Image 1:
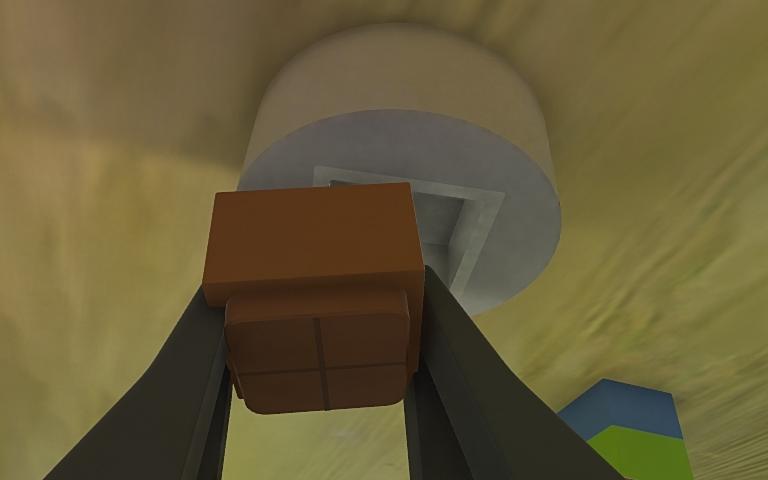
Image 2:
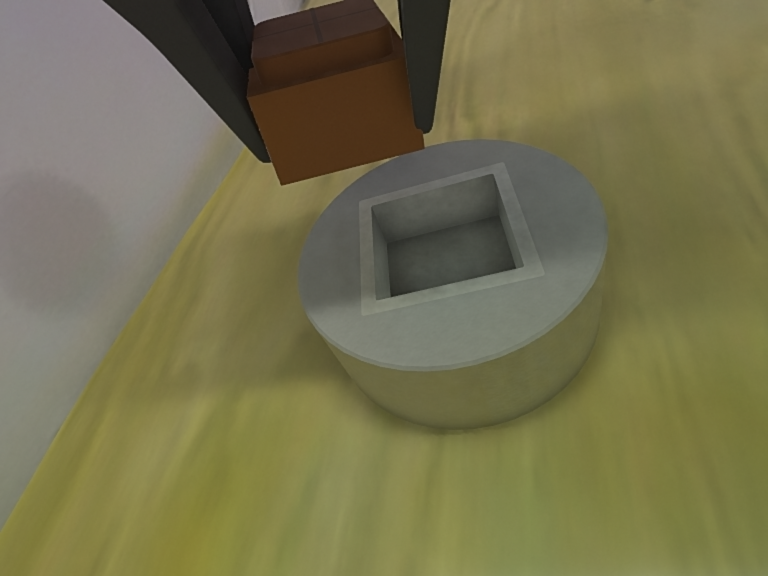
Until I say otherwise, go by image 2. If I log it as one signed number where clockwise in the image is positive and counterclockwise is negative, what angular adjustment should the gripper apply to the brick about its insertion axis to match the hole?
9°
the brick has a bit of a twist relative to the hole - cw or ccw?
ccw
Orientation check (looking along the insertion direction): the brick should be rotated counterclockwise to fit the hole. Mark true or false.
False
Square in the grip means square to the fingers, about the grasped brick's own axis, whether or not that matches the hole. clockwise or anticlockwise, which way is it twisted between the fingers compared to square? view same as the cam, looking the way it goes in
anticlockwise
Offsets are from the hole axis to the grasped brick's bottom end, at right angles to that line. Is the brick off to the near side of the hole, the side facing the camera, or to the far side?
far
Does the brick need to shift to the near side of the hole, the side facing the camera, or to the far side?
near
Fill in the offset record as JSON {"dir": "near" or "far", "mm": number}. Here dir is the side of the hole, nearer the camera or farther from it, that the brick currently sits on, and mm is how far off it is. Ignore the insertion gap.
{"dir": "far", "mm": 20.5}
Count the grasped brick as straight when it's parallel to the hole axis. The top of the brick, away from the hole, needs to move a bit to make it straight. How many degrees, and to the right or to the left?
7° to the left
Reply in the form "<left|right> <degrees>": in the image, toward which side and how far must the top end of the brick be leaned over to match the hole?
left 7
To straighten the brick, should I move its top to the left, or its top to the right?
Top to the left
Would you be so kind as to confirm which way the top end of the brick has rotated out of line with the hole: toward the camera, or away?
Away
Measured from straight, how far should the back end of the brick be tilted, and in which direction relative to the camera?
4°, toward the camera
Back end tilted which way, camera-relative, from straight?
Away from the camera.
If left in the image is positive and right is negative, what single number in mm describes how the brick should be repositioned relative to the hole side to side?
-13.2 mm
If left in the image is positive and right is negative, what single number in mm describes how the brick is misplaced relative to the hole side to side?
+13.2 mm
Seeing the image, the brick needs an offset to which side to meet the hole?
The right
